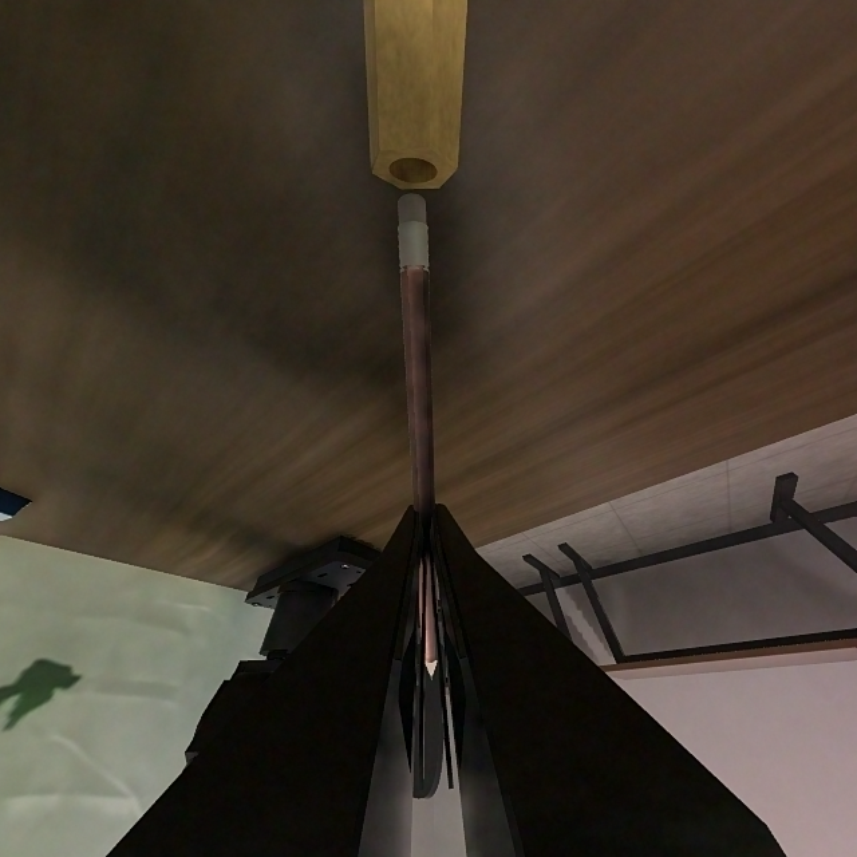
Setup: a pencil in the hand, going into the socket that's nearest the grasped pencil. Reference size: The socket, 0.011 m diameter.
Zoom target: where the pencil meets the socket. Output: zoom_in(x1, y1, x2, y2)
zoom_in(340, 120, 540, 320)
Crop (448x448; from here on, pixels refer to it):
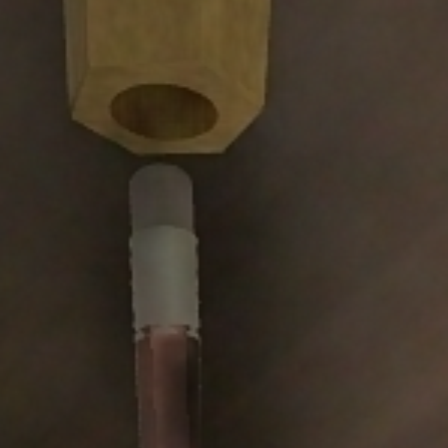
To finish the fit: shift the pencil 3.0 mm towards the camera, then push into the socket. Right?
Not yet. Swing the pencil's tail end 3 degrees left and 5 degrees away from the camera, pivoting on its leading end. Then make that move, and guide it straight in.
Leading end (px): x=160, y=176
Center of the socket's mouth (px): x=164, y=114
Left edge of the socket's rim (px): x=109, y=110
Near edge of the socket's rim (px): x=164, y=83
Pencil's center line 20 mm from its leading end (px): x=169, y=380
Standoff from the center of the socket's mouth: 4.0 mm
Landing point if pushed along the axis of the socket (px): x=160, y=128
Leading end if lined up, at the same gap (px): x=164, y=164
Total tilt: 6 degrees
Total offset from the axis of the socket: 3.1 mm
